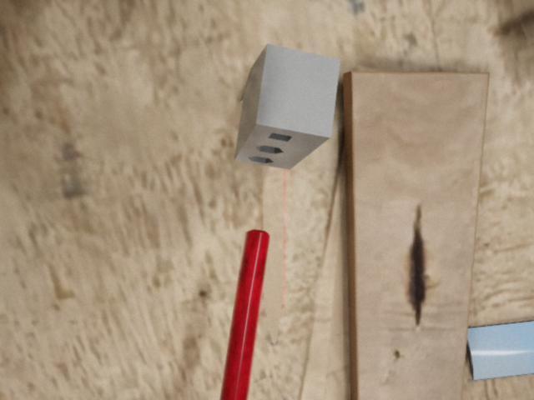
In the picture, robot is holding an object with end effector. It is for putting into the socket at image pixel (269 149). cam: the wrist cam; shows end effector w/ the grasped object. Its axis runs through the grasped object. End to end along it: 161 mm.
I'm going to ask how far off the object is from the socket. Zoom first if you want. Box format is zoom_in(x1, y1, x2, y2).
zoom_in(130, 70, 430, 370)
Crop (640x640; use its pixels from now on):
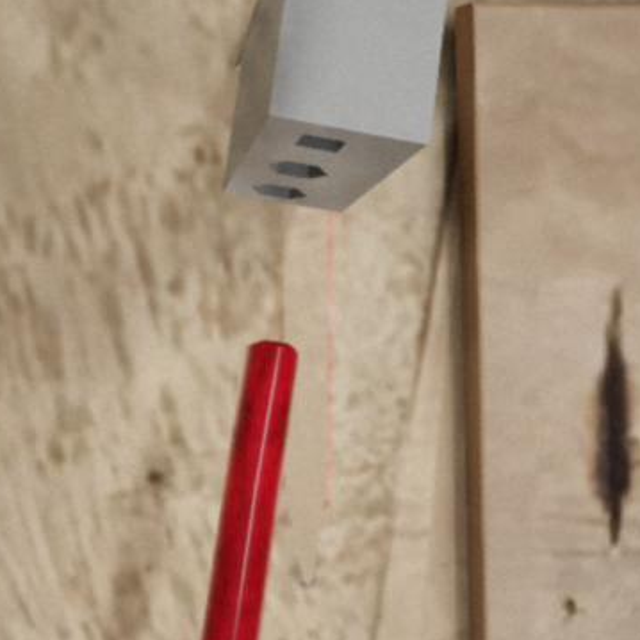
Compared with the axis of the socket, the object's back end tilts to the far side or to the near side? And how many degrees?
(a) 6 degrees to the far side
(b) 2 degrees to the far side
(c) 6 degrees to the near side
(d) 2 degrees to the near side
c
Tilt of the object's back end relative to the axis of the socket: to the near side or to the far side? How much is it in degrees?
Near side, 6 degrees
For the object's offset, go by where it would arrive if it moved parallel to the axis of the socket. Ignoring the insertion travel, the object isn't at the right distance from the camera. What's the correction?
Move it farther from the camera.
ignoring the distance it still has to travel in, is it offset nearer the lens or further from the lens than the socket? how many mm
nearer the lens, 9.5 mm
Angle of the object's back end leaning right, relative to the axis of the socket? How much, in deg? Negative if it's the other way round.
-1
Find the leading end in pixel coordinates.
(272, 344)
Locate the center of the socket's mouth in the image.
(297, 170)
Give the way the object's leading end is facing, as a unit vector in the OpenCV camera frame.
[0.14, -0.96, 0.24]
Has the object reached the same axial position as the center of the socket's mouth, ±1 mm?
No
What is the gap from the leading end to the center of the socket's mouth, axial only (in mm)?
34.2 mm
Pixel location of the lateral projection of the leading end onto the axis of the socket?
(272, 348)
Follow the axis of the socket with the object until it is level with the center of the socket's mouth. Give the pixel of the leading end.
(298, 157)
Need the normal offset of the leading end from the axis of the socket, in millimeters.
9.5 mm
